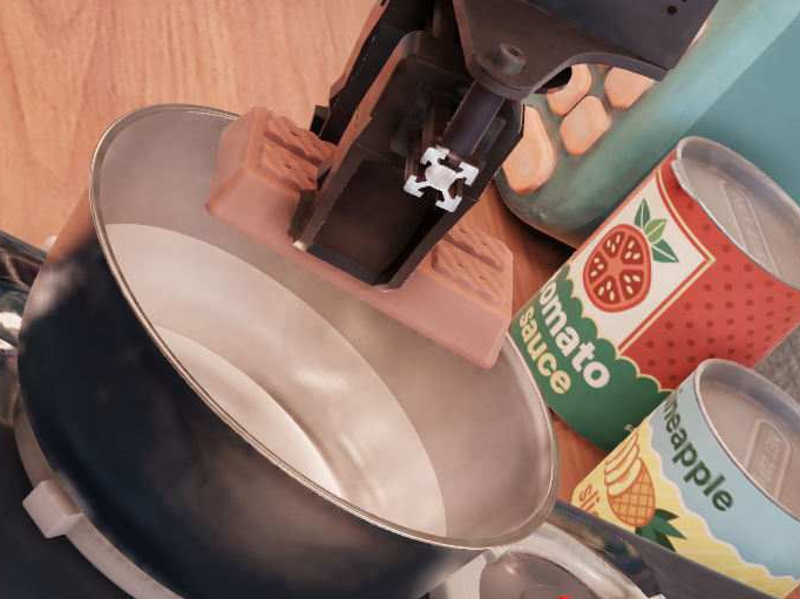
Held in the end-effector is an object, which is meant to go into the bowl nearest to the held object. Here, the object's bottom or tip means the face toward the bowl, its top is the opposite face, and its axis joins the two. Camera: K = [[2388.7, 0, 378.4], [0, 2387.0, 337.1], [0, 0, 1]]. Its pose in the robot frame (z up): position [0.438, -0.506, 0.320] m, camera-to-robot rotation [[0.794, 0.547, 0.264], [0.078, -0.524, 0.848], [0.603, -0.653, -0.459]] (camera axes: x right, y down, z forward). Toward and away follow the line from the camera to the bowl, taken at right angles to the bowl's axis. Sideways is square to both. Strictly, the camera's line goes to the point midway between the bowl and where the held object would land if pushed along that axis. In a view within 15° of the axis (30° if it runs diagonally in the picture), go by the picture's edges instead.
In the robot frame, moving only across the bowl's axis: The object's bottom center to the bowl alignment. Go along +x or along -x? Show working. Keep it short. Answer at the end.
Move right ≈ 6.2 mm, along [0.96, -0.27, 0.00]
Move to the far side ≈ -16.9 mm, along [0.27, 0.96, 0.00]
x: 6.2 × 0.96 + -16.9 × 0.27 = 1.4 mm
Answer: +x
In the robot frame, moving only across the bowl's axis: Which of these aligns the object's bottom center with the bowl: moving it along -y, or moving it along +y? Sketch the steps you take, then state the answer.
Move right ≈ 6.2 mm, along [0.96, -0.27, 0.00]
Move to the far side ≈ -16.9 mm, along [0.27, 0.96, 0.00]
y: 6.2 × -0.27 + -16.9 × 0.96 = -17.9 mm
Answer: -y
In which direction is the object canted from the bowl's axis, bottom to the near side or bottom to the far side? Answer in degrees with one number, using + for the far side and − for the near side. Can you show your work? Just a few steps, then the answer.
If it were straight, the object would be seen about 64° from end-on
It's seen about 62° from end-on
Its top leans 64 - 62 = 2° to the near side, so its bottom points to the far side
Answer: 2
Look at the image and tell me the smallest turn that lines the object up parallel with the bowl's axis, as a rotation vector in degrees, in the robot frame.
[-1, 5, 0]
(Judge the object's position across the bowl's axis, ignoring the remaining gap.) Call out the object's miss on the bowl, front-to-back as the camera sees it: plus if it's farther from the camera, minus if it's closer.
+16.9 mm
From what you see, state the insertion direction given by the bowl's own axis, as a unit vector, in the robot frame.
[0.00, 0.00, -1.00]
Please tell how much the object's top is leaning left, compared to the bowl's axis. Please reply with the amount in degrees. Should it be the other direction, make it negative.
5
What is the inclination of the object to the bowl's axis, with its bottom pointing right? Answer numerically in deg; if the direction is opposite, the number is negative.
5
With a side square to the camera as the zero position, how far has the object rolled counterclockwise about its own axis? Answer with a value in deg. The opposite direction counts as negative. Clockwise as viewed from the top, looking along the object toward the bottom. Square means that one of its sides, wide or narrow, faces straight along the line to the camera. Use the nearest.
15
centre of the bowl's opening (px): (336, 315)
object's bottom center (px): (354, 249)
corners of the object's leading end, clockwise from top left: (222, 128), (493, 283), (490, 373), (202, 212)
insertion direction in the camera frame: [-0.60, 0.65, 0.46]
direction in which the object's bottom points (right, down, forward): [-0.53, 0.69, 0.49]
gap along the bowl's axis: 5.5 mm
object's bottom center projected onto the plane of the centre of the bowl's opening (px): (338, 267)
